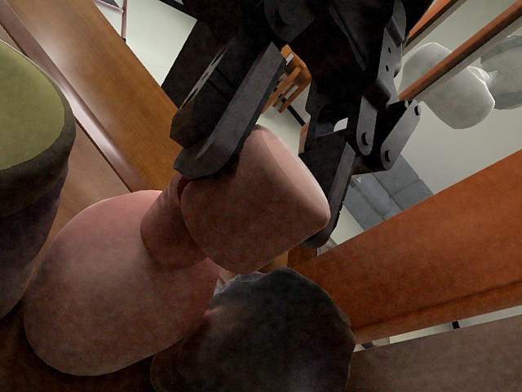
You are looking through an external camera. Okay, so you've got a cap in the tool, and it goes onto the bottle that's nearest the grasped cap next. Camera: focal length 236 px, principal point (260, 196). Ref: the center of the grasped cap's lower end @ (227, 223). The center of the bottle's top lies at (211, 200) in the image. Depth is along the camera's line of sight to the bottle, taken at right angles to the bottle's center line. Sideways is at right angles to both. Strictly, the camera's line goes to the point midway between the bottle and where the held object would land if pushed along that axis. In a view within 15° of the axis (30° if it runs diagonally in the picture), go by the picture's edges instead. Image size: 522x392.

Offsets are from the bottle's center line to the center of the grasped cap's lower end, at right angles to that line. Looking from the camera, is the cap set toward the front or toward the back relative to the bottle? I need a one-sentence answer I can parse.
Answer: It is set toward the front.
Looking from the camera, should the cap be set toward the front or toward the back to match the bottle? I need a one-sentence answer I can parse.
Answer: It should be set toward the back.
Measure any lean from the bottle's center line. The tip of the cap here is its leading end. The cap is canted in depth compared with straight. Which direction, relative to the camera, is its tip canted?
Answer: Toward the camera
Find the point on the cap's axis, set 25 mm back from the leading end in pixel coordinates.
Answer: (289, 174)
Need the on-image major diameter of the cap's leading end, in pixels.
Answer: 110 px
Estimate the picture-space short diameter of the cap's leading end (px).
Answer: 61 px
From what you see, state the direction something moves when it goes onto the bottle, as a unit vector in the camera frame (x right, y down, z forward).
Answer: [-0.66, 0.54, 0.53]
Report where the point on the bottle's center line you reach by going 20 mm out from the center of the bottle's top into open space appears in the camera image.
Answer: (247, 166)
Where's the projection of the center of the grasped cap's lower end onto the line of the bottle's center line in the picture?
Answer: (220, 192)
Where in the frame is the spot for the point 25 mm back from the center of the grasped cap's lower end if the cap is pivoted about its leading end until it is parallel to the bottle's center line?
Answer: (284, 176)
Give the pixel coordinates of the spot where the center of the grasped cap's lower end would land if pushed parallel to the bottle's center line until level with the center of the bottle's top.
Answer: (217, 231)
